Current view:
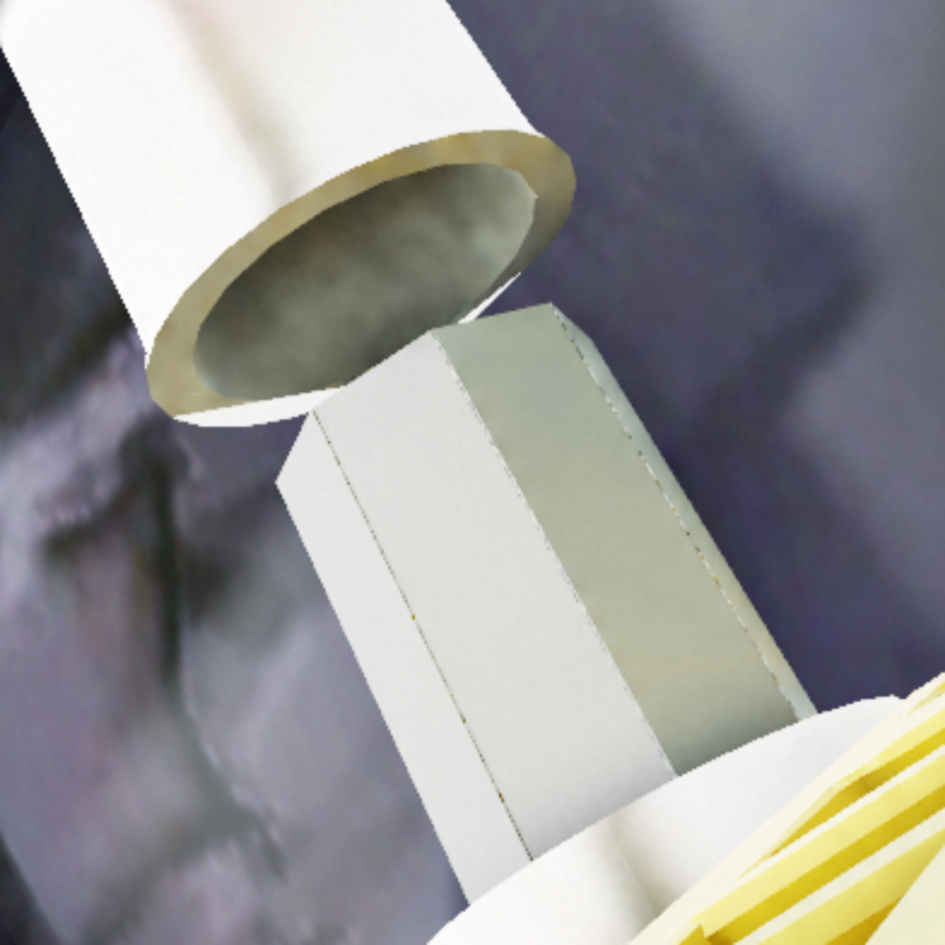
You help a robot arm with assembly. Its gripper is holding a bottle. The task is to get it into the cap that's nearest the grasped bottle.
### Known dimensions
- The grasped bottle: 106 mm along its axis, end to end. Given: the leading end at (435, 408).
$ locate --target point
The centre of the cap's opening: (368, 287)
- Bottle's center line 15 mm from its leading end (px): (581, 680)
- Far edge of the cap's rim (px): (404, 351)
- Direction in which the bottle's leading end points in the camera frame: [-0.41, -0.74, 0.53]
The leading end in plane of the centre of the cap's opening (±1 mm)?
No
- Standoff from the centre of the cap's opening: 5.5 mm
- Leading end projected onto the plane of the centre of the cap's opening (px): (384, 320)
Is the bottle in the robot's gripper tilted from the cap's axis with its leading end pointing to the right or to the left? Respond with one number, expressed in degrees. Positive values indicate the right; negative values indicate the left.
1.5
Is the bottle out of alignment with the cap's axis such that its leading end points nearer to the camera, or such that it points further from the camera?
Further
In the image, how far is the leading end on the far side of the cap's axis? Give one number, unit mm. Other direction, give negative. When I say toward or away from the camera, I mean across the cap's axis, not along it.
4.5
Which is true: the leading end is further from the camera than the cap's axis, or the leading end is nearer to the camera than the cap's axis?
Further
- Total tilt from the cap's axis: 3.5°
